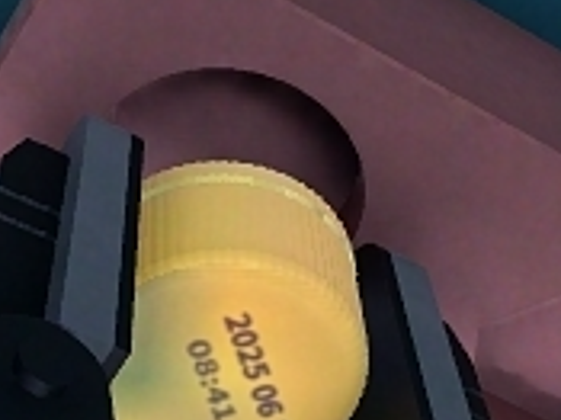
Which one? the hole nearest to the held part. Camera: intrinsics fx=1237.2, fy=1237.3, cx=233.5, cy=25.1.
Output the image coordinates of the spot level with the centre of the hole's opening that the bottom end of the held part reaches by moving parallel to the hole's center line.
(223, 208)

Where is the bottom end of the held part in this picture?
(217, 275)

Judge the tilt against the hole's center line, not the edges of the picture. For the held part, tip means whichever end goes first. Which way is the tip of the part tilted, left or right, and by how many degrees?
Left, 5 degrees

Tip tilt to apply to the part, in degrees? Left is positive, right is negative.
-5°

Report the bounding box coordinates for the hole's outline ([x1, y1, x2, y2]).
[80, 67, 365, 307]

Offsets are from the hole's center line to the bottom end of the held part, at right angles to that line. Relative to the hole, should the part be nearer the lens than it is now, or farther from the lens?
Nearer

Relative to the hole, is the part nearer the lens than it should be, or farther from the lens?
Farther

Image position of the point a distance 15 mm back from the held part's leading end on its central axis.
(221, 368)

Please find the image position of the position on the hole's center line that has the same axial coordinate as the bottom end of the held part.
(214, 259)

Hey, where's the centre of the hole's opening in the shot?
(221, 193)

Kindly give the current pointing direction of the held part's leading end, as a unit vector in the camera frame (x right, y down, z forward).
[-0.04, -0.45, 0.89]

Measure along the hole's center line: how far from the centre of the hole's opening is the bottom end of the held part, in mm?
12.9 mm

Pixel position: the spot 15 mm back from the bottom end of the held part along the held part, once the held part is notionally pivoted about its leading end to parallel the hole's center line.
(207, 368)

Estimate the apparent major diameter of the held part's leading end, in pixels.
274 px

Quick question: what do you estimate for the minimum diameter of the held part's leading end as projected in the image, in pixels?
219 px

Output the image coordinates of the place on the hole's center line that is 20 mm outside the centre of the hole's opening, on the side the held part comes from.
(210, 300)
